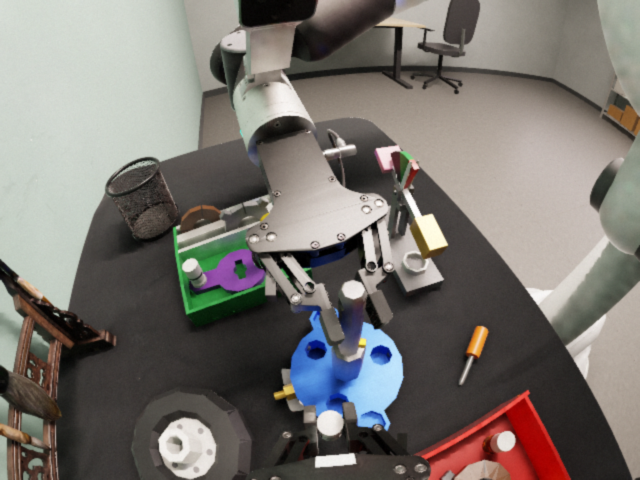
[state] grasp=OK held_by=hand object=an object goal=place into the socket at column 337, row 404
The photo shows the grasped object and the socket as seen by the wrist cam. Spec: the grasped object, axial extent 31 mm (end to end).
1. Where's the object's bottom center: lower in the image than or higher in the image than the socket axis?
lower
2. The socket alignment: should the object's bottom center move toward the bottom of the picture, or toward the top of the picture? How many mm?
up, 25 mm
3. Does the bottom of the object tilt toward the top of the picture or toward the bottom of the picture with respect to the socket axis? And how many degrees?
down, 3°
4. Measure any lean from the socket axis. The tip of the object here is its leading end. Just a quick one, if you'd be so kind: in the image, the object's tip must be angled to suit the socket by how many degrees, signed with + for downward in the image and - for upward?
-3°
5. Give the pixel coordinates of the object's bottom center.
x=330, y=430
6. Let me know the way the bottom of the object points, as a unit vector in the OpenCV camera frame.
[0.04, 0.72, 0.70]
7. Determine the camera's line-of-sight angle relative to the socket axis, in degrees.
11°
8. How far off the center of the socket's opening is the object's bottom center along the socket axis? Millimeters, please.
Hard to tell from nearly end-on: probably 4 to 31 mm. A look from the side would settle it.
